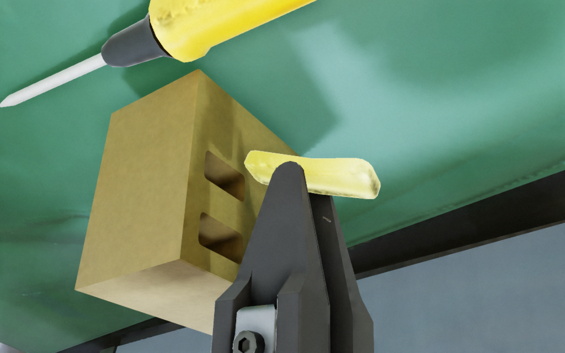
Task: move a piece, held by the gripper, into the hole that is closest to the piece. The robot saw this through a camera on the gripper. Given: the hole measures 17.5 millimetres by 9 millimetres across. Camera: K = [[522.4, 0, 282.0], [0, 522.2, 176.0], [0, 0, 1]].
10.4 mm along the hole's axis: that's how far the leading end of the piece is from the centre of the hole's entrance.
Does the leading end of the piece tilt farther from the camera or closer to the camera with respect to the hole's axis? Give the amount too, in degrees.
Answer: 9° farther
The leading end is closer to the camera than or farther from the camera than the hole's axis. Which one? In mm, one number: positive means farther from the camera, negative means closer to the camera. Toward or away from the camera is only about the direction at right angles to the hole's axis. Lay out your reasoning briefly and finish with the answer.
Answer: Leading end at (251, 167), hole at (225, 176)
Gap along the axis ≈ 10.4 mm
Pushed straight in, it lands at (221, 178)
Its miss has a component of 4.9 px closer to the camera
Scale that way ≈ 2.06 px/mm
Offset = 4.9 / 2.06 = 2.4 mm
Final answer: -2.4
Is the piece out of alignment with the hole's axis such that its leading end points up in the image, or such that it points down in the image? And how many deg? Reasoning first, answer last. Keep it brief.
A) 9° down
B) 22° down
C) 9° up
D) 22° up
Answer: Leading end at (251, 167)
30 mm back along its center line: (355, 179)
If it were straight, that would be at (353, 128)
The difference has a component of 47.8 px down in the image
At about 4.27 px/mm, that's 47.8 / 4.27 = 11.2 mm
Its tail end leans asin(11.2 / 30) = 22° that way, so its leading end points up in the image
Final answer: D
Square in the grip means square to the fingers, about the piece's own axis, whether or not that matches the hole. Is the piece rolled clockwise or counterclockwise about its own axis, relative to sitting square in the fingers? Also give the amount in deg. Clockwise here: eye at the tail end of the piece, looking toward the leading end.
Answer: 11° clockwise
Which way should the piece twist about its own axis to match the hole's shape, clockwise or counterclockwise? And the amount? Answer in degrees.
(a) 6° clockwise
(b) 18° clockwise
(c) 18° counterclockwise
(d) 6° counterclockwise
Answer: d
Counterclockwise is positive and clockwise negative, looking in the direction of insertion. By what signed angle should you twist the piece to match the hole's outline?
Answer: +6°
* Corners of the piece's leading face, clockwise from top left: (245, 149), (263, 171), (257, 183), (239, 162)
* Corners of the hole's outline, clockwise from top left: (206, 148), (245, 176), (244, 203), (203, 177)
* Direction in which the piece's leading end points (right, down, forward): [-0.83, -0.11, 0.54]
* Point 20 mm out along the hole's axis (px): (286, 154)
